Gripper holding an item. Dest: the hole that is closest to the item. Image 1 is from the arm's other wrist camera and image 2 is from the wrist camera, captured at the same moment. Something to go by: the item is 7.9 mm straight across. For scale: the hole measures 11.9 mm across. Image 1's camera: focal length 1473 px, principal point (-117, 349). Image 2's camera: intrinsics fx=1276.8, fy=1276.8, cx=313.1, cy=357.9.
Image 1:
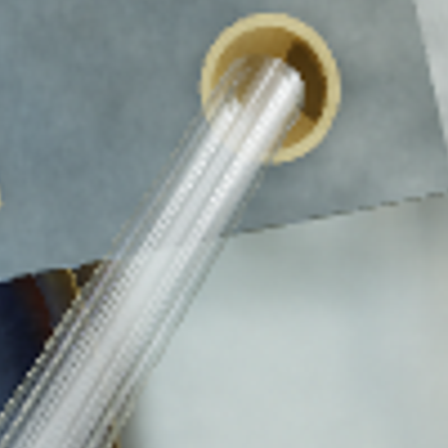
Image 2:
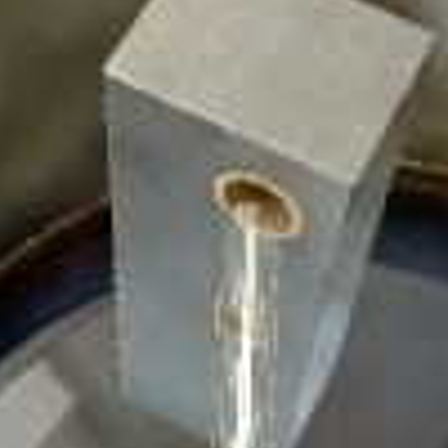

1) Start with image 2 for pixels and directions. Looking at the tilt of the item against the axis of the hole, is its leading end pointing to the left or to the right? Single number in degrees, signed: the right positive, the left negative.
-23
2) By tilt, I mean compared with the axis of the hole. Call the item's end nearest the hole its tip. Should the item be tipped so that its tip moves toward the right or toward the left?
Its tip should move toward the right.
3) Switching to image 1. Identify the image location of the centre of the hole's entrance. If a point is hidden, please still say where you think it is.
(267, 89)
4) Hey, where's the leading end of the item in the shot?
(263, 91)
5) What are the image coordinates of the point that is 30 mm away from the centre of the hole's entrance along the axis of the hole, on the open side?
(103, 132)
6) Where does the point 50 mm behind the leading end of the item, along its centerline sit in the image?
(55, 431)
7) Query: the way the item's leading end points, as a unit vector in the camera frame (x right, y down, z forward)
[0.47, -0.61, 0.64]
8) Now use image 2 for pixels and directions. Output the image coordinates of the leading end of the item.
(252, 215)
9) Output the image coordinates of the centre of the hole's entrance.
(257, 206)
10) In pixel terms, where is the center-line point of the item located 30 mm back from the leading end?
(243, 403)
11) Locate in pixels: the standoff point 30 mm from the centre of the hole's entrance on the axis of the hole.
(162, 372)
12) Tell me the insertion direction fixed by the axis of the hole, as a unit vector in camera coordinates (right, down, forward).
[0.42, -0.80, 0.43]
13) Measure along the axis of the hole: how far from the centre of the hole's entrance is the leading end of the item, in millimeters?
2 mm
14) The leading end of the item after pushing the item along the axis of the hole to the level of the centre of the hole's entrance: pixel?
(258, 205)
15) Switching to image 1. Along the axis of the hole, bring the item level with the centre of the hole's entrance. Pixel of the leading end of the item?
(271, 88)
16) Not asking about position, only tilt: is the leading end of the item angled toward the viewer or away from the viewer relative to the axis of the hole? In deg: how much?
Away, 1 degree
